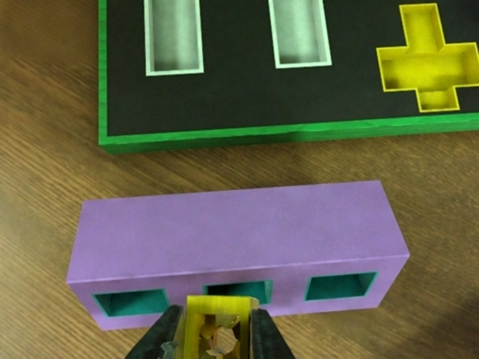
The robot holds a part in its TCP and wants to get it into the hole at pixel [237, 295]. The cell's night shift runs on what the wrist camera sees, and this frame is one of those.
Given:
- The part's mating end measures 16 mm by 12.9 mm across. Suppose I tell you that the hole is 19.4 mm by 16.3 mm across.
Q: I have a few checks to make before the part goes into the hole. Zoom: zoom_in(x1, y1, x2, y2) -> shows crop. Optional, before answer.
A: zoom_in(70, 109, 320, 359)
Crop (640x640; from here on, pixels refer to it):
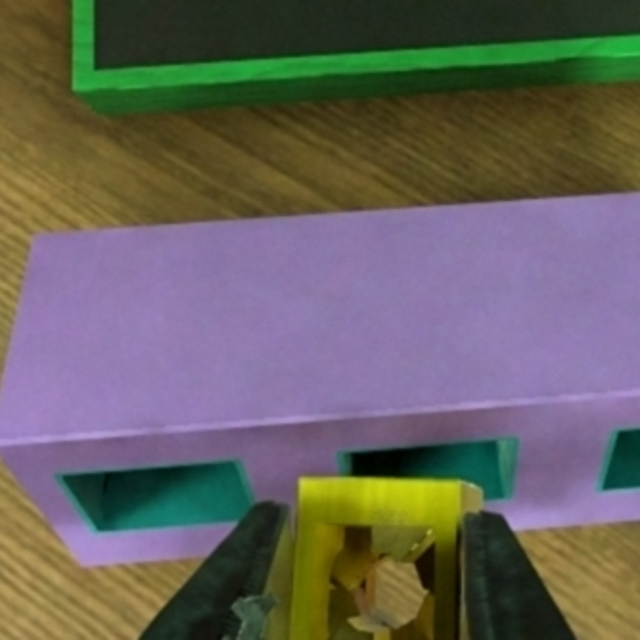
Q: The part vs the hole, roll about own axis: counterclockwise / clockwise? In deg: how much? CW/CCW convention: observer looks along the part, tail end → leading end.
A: 12° counterclockwise
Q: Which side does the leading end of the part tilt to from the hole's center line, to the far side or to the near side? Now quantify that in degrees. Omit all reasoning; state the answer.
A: 20° to the near side
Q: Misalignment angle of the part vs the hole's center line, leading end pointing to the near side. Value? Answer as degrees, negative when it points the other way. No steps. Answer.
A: 20
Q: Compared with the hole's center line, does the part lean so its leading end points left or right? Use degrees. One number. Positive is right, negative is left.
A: 6
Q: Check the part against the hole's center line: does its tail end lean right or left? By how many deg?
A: 6° left
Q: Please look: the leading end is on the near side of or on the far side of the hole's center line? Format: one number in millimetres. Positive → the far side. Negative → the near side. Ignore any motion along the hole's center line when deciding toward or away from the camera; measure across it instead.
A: -17.9
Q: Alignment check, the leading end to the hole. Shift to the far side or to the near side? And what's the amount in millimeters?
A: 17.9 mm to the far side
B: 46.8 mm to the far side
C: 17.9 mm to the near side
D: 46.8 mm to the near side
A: A
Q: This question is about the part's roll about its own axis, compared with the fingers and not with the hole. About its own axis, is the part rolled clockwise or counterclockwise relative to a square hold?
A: counterclockwise
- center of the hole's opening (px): (429, 476)
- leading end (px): (394, 482)
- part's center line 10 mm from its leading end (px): (390, 589)
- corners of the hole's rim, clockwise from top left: (342, 452), (512, 439), (506, 498), (352, 510)
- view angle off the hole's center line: 66°
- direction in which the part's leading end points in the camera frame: [0.03, -0.94, 0.34]
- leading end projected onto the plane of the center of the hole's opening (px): (389, 407)
